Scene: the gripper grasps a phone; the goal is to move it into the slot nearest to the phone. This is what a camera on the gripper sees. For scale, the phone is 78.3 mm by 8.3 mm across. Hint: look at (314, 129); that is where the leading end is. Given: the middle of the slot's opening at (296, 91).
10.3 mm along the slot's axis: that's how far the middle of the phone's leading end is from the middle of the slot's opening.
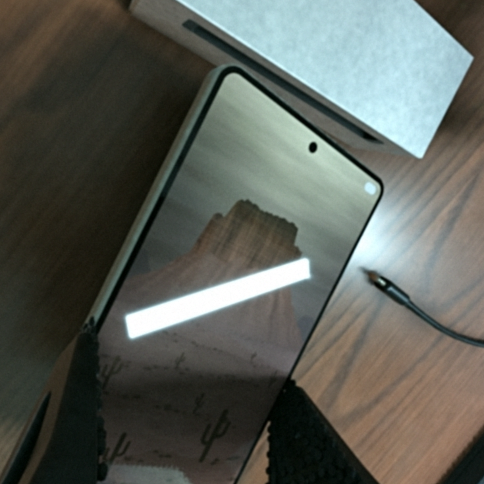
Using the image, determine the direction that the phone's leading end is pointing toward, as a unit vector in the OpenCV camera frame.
[0.45, -0.89, -0.02]

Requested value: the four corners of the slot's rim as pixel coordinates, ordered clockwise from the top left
(190, 30), (199, 25), (380, 140), (363, 138)

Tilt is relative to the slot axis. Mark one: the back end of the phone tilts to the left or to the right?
left

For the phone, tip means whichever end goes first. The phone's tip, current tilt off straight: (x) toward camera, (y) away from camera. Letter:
y

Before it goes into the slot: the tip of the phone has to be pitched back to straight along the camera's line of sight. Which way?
Toward the lens

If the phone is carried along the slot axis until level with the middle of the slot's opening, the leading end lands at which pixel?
(328, 99)

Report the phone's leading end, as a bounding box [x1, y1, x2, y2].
[221, 58, 387, 181]

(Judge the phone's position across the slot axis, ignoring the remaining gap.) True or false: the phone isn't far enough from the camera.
True

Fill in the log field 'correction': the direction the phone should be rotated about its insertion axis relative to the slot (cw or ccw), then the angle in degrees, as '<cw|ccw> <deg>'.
ccw 3

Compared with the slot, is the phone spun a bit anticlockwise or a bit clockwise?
clockwise

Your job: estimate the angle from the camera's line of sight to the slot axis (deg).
76
